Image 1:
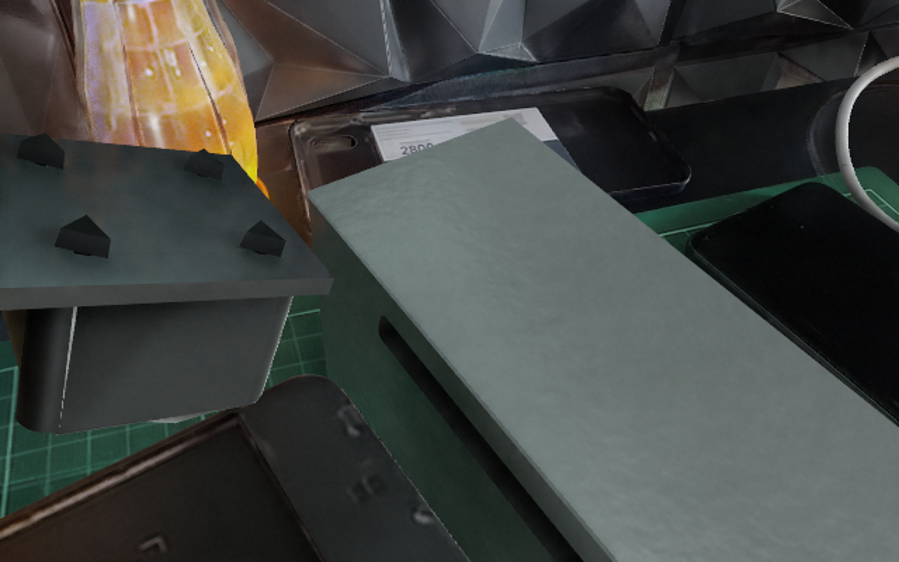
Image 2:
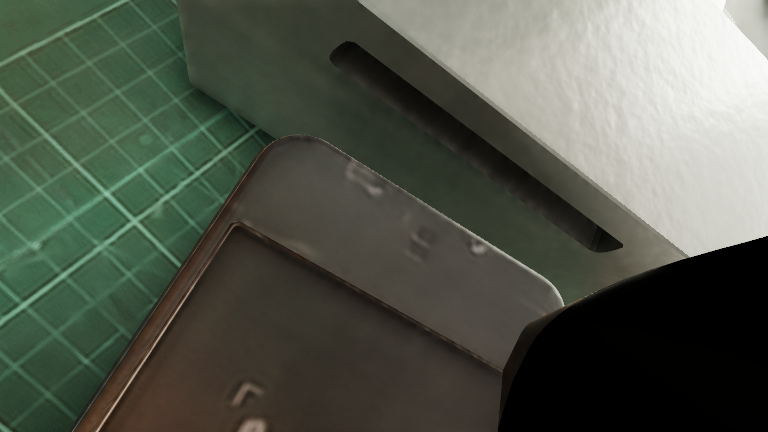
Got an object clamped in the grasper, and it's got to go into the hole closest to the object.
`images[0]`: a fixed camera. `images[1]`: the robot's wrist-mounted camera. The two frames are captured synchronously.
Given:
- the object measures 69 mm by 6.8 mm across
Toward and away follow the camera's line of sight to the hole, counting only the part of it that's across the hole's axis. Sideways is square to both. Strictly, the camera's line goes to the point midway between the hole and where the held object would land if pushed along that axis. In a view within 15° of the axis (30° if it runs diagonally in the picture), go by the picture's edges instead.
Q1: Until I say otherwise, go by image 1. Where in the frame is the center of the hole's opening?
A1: [477, 445]
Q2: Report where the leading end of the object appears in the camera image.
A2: [412, 480]
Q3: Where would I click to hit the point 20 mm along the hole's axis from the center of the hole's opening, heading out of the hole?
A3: [386, 500]
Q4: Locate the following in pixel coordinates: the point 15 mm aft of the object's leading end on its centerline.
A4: [341, 522]
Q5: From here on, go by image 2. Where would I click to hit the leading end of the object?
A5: [438, 210]
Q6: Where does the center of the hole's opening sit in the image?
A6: [488, 161]
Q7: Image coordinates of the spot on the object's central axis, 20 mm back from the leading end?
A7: [393, 303]
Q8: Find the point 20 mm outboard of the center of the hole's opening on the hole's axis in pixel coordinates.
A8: [447, 249]
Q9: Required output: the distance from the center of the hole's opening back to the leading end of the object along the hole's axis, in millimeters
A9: 12.6
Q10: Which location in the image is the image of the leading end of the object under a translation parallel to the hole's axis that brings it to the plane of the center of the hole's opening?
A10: [463, 159]
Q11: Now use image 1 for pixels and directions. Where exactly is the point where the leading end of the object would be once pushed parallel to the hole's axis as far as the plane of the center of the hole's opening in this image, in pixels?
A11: [466, 447]
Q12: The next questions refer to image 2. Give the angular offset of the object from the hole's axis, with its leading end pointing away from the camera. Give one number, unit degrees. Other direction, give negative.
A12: 0
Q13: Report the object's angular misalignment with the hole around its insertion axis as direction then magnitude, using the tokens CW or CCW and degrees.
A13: CCW 5
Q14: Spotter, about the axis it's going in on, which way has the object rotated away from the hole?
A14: Counterclockwise
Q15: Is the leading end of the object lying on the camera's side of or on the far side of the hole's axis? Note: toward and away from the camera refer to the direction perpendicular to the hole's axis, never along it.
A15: Far side
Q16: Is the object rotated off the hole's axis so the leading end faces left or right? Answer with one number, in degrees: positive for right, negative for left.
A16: 0
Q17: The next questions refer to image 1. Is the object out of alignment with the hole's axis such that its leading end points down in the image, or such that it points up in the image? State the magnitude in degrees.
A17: 0 deg
